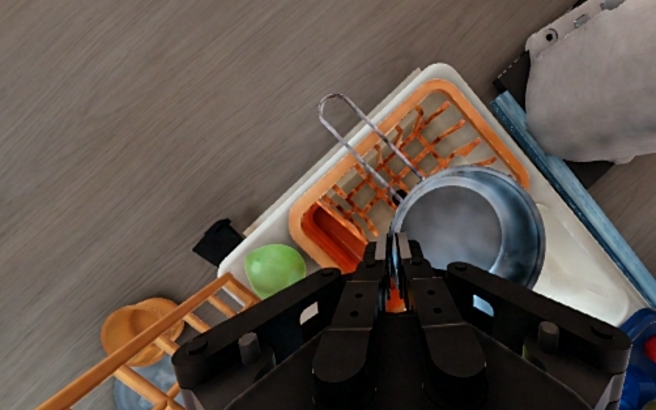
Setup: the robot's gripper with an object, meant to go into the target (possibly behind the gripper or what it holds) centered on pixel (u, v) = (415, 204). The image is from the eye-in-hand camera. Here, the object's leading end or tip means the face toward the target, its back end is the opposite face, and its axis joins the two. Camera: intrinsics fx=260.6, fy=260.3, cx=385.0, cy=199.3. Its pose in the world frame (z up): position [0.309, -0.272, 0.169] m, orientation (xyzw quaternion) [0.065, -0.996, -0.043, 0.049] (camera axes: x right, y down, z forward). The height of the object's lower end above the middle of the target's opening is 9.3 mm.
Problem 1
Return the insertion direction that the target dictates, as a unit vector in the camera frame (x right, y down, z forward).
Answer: [-0.09, -0.09, 0.99]
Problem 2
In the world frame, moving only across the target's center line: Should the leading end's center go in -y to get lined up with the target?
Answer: Yes
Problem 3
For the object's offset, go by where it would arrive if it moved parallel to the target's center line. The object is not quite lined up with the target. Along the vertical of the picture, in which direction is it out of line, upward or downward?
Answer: Downward
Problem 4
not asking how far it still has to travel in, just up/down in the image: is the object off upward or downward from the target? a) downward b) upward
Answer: a
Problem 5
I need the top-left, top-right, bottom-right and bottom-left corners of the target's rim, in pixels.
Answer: (292, 222), (440, 81), (530, 187), (393, 319)
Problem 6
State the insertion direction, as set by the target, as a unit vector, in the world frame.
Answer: [0.00, 0.00, -1.00]
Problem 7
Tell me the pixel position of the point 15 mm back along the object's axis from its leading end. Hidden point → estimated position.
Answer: (459, 242)
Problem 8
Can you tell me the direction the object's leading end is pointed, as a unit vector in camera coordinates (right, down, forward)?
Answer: [-0.10, -0.05, 0.99]
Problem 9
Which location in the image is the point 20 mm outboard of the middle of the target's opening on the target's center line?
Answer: (422, 207)
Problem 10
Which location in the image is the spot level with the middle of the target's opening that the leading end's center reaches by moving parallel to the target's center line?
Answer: (447, 235)
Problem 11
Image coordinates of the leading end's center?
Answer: (451, 238)
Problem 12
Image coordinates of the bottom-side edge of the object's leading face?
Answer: (450, 297)
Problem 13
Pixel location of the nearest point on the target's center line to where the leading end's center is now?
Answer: (418, 205)
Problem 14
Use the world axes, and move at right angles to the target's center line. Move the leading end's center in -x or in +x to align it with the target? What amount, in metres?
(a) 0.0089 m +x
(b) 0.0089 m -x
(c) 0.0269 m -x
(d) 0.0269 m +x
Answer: d
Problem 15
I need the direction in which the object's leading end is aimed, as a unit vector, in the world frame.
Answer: [0.01, 0.04, -1.00]
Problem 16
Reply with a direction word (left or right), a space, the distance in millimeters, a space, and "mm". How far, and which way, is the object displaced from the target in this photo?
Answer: right 24.0 mm
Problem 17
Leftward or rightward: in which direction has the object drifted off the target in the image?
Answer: Rightward
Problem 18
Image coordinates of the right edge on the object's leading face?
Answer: (508, 236)
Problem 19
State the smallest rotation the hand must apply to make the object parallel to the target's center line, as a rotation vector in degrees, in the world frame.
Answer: [-3, 0, 0]
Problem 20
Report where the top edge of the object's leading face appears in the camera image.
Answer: (451, 177)
